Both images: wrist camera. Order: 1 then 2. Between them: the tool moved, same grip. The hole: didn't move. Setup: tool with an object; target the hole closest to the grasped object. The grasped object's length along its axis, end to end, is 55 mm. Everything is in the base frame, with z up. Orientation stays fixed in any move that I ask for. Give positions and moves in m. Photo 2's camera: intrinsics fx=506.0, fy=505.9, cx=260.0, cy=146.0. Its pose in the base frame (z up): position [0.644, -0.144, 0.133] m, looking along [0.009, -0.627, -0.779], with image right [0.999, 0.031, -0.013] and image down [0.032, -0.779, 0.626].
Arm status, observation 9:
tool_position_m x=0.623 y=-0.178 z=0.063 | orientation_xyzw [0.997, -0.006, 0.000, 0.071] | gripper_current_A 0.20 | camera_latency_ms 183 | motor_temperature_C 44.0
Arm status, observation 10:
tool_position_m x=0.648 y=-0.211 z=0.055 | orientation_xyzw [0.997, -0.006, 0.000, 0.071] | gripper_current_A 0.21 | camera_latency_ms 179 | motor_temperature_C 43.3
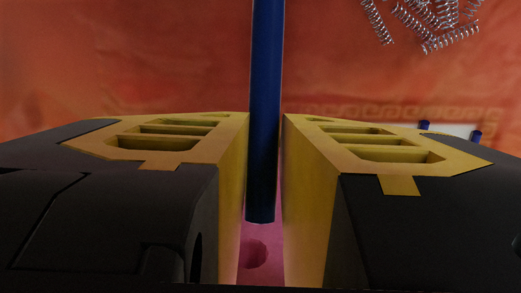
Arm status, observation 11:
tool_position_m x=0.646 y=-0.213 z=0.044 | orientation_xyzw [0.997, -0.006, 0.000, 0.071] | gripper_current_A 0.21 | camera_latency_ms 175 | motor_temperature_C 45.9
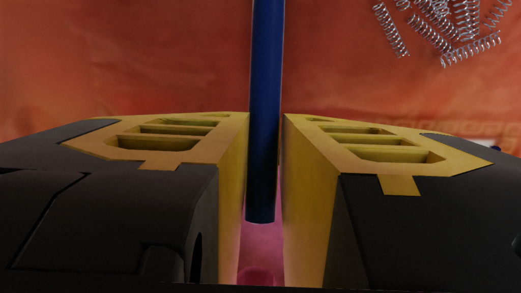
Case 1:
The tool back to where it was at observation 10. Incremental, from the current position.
x=0.002 y=0.002 z=0.011
